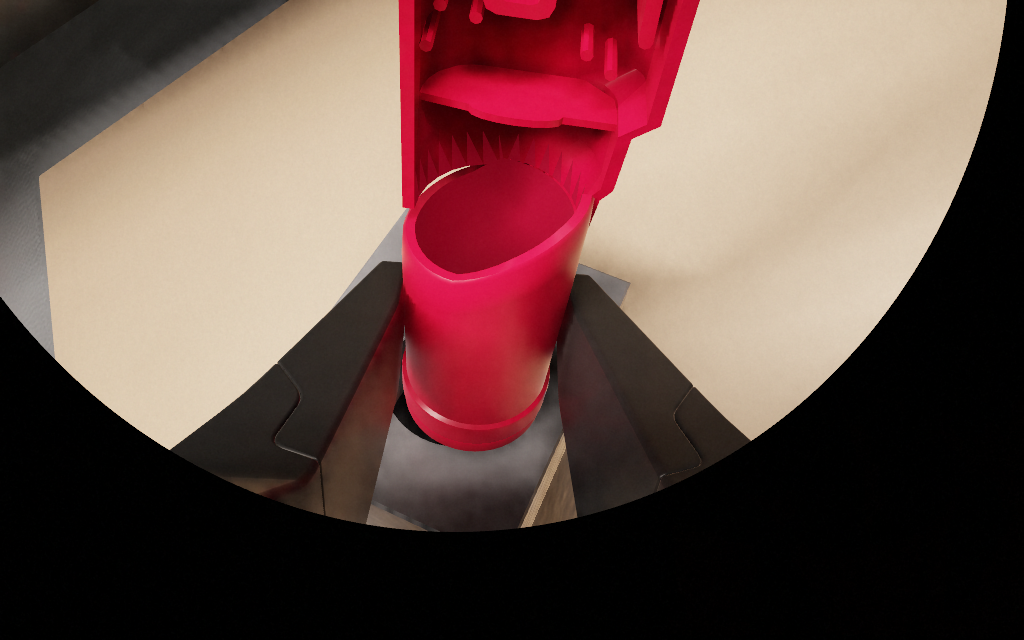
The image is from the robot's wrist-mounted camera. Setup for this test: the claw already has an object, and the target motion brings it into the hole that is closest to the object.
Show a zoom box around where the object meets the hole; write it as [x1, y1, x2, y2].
[170, 0, 800, 630]
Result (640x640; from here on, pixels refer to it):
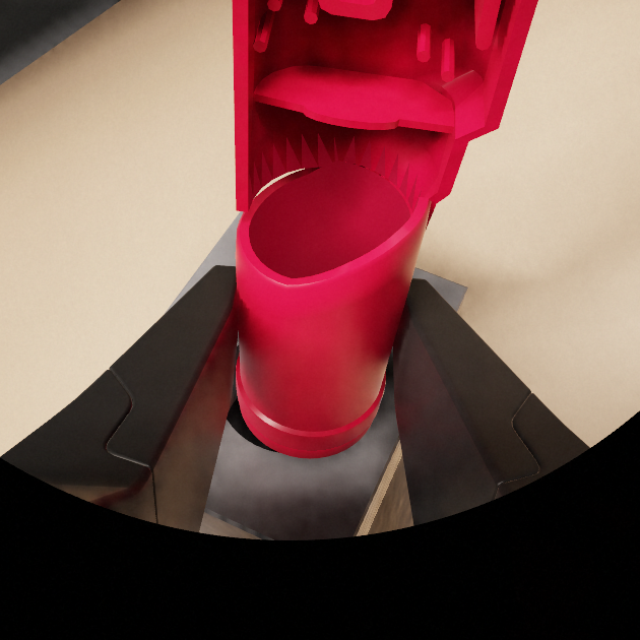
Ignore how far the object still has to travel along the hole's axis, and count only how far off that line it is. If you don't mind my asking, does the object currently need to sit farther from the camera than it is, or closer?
farther
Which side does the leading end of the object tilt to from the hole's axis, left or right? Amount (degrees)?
1° left
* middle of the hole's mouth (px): (293, 385)
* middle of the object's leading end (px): (308, 397)
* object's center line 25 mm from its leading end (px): (317, 319)
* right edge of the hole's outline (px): (368, 390)
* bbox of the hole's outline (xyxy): [218, 325, 368, 454]
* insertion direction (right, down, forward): [-0.08, 0.58, 0.81]
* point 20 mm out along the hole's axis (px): (296, 325)
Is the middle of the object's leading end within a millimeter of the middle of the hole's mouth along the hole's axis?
yes
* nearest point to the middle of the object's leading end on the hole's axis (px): (293, 384)
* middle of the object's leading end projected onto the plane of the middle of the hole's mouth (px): (308, 399)
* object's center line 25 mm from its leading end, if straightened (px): (314, 319)
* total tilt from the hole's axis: 1°
